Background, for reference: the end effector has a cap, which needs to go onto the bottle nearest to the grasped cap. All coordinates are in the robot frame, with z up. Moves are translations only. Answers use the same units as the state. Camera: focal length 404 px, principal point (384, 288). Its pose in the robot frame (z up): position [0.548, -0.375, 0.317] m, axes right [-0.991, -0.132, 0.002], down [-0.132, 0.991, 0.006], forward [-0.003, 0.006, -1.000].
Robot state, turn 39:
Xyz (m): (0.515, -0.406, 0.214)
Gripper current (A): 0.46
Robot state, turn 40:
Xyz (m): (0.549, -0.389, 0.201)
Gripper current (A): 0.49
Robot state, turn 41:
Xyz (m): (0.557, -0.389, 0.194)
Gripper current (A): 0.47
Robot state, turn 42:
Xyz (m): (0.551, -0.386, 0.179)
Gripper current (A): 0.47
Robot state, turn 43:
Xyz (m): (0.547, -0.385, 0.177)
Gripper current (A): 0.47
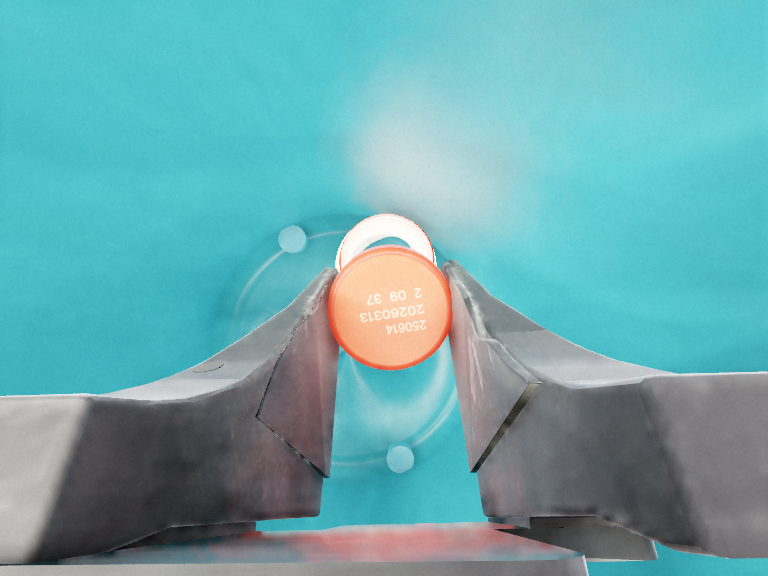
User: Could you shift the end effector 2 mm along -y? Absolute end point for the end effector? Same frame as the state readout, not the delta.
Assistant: (0.547, -0.387, 0.177)

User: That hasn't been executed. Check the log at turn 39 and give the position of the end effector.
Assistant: (0.515, -0.406, 0.214)
